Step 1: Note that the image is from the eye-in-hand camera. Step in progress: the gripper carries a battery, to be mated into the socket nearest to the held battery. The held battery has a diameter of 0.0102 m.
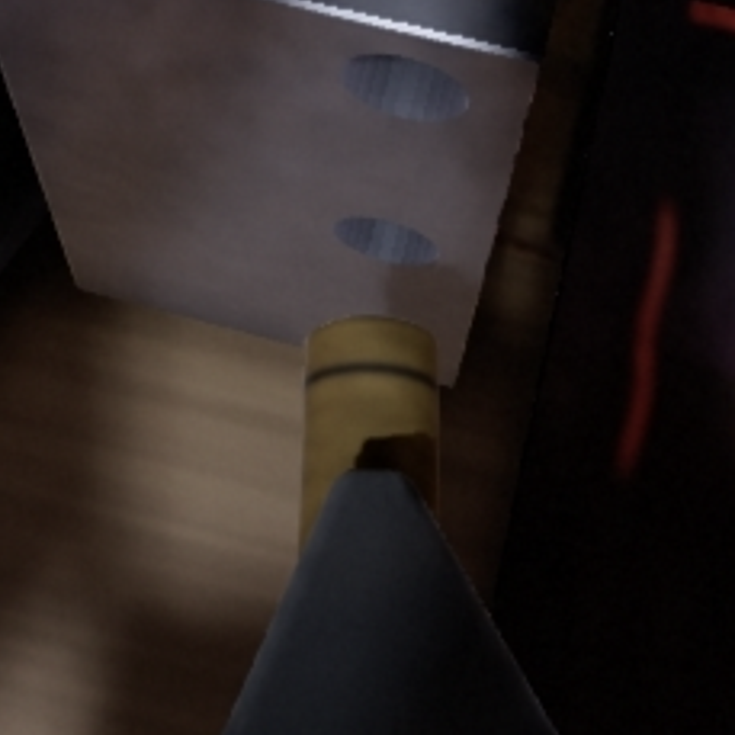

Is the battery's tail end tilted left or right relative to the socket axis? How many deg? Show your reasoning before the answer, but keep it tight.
Leading end at (371, 325)
10 mm back along its center line: (369, 451)
If it were straight, that would be at (338, 449)
The difference has a component of 30.5 px right
At about 13.49 px/mm, that's 30.5 / 13.49 = 2.3 mm
Its tail end leans asin(2.3 / 10) = 13° that way, so its leading end points left
Answer: right, 13°

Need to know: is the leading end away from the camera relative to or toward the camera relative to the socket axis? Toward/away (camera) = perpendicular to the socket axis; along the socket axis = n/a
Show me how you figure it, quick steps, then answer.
Leading end at (371, 325), socket at (403, 88)
Gap along the axis ≈ 20.0 mm
Pushed straight in, it lands at (429, 101)
Its miss has a component of 5.5 px away from the camera
Scale that way ≈ 5.38 px/mm
Offset = 5.5 / 5.38 = 1.0 mm
Answer: away

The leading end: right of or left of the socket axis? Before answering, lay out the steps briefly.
Leading end at (371, 325), socket at (403, 88)
Gap along the axis ≈ 20.0 mm
Pushed straight in, it lands at (429, 101)
Its miss has a component of 28.3 px right
Scale that way ≈ 12.09 px/mm
Offset = 28.3 / 12.09 = 2.3 mm
Answer: right

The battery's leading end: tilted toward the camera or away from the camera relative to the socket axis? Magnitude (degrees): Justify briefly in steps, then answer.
If it were straight, the battery would be seen about 71° from end-on
It's seen about 67° from end-on
Its tail end leans 71 - 67 = 4° toward the camera, so its leading end points away from the camera
Answer: away, 4°
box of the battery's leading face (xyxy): [306, 299, 435, 349]
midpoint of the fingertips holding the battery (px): (372, 543)
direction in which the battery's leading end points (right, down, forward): [0.03, -0.84, 0.54]
